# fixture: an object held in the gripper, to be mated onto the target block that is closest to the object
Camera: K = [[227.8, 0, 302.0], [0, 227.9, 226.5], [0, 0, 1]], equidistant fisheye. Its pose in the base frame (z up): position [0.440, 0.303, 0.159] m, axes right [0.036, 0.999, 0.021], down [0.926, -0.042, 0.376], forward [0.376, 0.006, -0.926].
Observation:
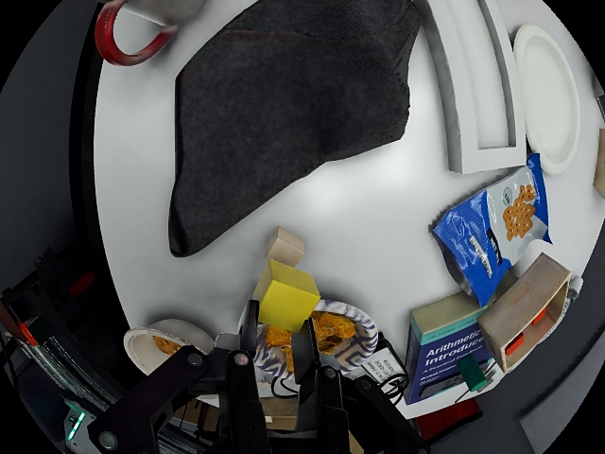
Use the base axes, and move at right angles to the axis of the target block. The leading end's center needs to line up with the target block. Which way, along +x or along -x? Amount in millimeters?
+x, 2 mm
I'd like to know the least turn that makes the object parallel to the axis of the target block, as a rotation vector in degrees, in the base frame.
[7, 6, 0]
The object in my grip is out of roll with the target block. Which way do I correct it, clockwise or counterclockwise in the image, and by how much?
Clockwise, by 6°.
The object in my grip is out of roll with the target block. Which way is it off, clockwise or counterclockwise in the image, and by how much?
Counterclockwise, by 6°.
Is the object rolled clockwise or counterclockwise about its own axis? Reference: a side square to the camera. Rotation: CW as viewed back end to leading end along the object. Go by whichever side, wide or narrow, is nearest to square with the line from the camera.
Clockwise
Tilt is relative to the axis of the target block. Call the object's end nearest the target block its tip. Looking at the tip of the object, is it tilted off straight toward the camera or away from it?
Away
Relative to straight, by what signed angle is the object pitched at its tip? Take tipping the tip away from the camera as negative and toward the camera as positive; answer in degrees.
-7°
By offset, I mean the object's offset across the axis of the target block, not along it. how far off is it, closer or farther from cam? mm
closer, 2 mm
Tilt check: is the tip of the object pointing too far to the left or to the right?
left
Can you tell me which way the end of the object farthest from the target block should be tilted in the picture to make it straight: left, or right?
Left
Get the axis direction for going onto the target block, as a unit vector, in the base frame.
[0.00, 0.00, -1.00]
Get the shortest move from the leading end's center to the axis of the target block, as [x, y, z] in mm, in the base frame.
[2.2, -0.2, 0.0]
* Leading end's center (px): (281, 284)
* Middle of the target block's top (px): (284, 256)
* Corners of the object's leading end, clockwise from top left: (269, 257), (311, 273), (292, 307), (252, 293)
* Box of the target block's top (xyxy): [264, 238, 305, 272]
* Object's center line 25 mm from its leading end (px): (284, 305)
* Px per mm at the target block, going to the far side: 1.0
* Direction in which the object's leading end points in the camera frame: [-0.14, -0.26, 0.95]
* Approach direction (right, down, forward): [-0.02, -0.38, 0.93]
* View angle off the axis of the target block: 30°
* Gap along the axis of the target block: 42 mm
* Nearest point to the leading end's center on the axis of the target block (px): (281, 286)
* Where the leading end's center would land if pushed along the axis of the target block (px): (284, 253)
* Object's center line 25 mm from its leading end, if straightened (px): (279, 309)
